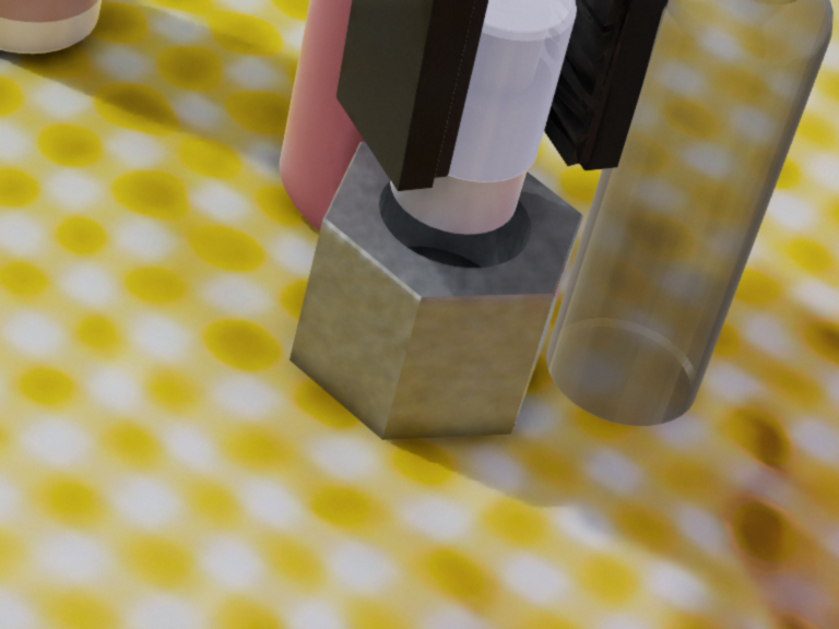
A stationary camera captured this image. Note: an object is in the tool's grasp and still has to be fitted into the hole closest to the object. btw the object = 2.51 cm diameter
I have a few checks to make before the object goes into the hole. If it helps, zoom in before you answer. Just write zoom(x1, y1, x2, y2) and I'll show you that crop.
zoom(220, 0, 600, 380)
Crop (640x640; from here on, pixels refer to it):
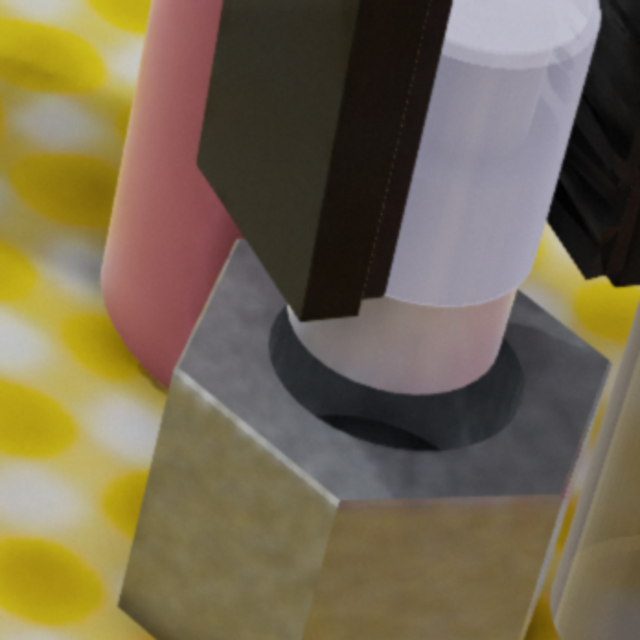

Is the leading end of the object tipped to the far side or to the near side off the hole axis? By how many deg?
1° to the far side

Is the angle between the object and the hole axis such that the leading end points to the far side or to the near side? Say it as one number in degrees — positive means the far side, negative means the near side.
1

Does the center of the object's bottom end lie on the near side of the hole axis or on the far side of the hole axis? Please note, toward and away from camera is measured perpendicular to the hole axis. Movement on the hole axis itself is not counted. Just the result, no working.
Far side

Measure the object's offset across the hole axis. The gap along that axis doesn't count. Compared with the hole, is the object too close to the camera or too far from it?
Too far

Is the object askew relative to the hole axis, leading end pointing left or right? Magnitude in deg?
0°
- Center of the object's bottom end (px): (394, 322)
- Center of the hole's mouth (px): (397, 363)
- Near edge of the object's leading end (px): (375, 388)
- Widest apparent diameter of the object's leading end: 217 px
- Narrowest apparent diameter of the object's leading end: 135 px
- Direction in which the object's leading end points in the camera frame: [-0.20, 0.73, 0.66]
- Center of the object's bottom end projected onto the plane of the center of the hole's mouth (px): (388, 343)
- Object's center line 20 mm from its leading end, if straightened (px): (434, 176)
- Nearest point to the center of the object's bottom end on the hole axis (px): (402, 342)
